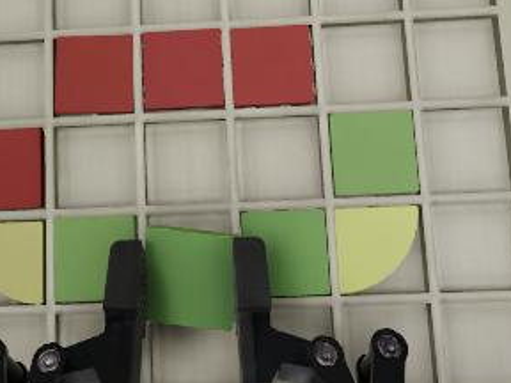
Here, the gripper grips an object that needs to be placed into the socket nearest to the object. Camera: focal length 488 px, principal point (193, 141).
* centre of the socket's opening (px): (190, 256)
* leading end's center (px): (190, 275)
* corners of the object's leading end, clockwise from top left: (148, 223), (242, 234), (231, 325), (138, 314)
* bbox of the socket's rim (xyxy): [145, 211, 235, 302]
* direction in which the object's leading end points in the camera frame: [0.03, -0.09, 1.00]
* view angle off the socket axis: 8°

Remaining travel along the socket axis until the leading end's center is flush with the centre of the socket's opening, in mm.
Unclear from nearly end-on: roughly 15 to 31 mm. A look from the side would help.
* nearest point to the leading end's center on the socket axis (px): (186, 264)
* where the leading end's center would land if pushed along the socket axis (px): (193, 265)

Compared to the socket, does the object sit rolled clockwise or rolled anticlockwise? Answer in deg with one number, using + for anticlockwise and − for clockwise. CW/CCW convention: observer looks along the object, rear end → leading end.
-9

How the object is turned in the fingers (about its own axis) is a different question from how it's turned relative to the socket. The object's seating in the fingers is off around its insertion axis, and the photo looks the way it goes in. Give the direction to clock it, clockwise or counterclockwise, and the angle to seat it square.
counterclockwise, 9°

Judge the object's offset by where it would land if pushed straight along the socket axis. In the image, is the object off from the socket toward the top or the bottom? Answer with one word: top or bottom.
bottom

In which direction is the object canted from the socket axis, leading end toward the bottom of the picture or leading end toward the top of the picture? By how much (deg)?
Hard to tell from this view: somewhere between 32° up and 2° down. A closer look or another angle would help.
